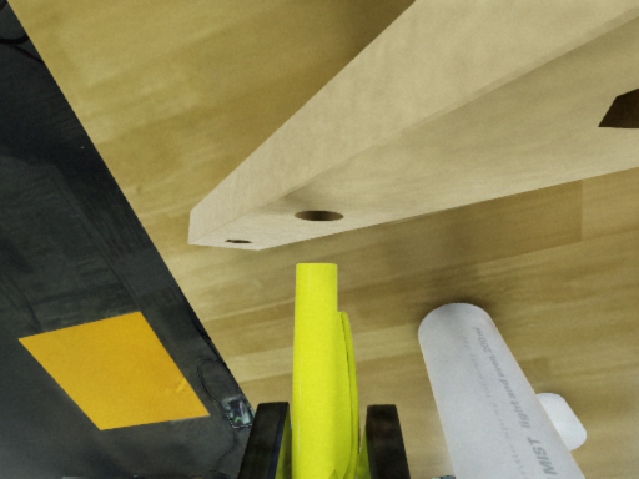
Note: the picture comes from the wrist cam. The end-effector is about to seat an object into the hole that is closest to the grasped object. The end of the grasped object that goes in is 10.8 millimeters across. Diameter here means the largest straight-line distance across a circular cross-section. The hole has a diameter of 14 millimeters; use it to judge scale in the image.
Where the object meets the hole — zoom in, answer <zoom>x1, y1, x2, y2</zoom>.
<zoom>150, 100, 480, 430</zoom>
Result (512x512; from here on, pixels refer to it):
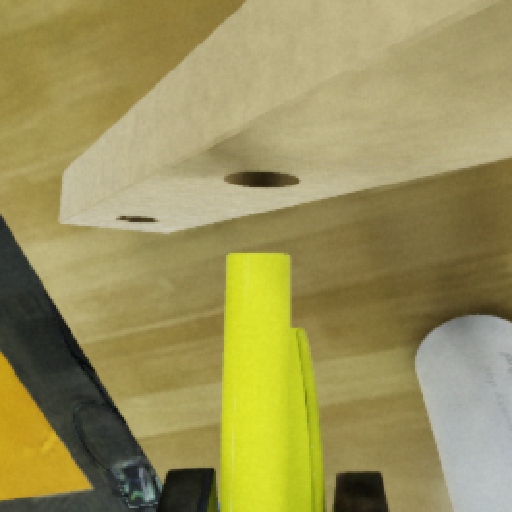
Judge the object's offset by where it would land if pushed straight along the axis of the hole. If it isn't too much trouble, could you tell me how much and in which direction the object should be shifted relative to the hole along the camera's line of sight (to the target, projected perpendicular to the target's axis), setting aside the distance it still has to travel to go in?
4.8 mm away from the camera
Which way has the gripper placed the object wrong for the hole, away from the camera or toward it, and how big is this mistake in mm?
Toward the camera, 4.8 mm.
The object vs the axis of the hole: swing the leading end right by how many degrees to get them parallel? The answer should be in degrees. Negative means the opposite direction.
1
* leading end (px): [258, 254]
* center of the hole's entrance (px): [261, 180]
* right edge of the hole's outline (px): [300, 181]
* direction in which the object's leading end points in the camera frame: [0.00, -0.99, 0.13]
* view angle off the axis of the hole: 78°
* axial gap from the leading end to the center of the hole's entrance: 13.8 mm
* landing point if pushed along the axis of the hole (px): [260, 174]
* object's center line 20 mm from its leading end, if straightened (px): [254, 377]
